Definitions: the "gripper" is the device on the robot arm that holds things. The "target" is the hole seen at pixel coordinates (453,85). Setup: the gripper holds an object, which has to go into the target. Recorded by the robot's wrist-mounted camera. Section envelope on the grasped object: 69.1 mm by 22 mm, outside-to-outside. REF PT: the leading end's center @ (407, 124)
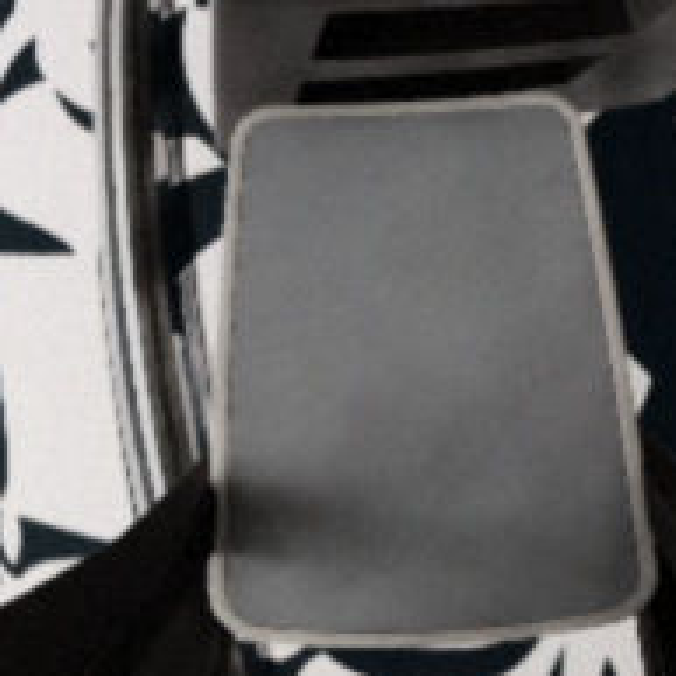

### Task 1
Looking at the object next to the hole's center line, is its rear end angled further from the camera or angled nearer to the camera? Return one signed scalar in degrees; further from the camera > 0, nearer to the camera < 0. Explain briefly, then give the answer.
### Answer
If it were straight, the object would be seen about 78° from end-on
It's seen about 63° from end-on
Its rear end leans 78 - 63 = 15° nearer to the camera, so its leading end points further from the camera
Final answer: -15
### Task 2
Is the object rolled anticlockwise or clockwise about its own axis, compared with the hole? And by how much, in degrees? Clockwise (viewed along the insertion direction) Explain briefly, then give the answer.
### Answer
Across its leading end, its midline runs from (262, 128) to (552, 114)
Matched to the hole, that would run from (259, 110) to (543, 131)
So it's rolled about 15° anticlockwise
Final answer: 15 deg anticlockwise
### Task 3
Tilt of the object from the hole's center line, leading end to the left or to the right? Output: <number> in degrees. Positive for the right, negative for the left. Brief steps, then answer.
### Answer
Leading end at (407, 124)
50 mm back along its center line: (420, 360)
If it were straight, that would be at (450, 357)
The difference has a component of 26.7 px to the left
At about 5.35 px/mm, that's 26.7 / 5.35 = 5.0 mm
Its rear end leans asin(5.0 / 50) = 6° that way, so its leading end points to the right
Final answer: +6
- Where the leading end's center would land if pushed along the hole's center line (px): (401, 87)
